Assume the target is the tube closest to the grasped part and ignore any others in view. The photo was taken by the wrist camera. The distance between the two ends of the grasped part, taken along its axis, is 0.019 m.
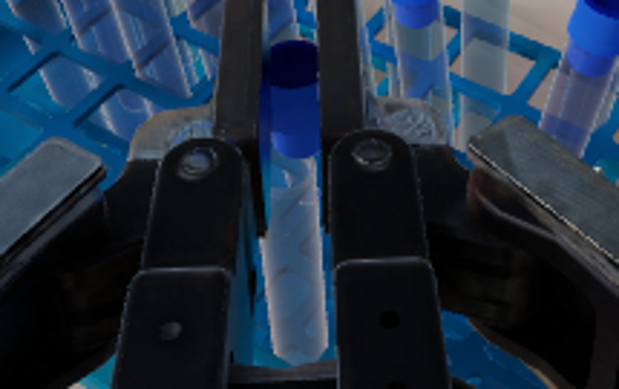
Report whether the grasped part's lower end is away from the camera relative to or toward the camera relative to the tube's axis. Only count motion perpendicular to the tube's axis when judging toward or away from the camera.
away
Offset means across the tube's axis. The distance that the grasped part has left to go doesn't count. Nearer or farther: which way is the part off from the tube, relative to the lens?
Farther
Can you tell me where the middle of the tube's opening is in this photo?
[283, 167]
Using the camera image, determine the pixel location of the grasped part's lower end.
[299, 142]
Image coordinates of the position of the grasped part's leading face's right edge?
[327, 139]
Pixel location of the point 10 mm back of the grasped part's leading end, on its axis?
[296, 101]
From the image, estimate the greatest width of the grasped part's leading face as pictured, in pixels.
55
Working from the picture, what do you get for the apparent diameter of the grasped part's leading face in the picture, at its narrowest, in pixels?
39
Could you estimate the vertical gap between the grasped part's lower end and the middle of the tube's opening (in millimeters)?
4.6
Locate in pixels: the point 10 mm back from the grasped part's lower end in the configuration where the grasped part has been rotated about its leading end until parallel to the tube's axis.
[296, 103]
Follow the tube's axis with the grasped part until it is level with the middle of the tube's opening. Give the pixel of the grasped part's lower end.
[301, 158]
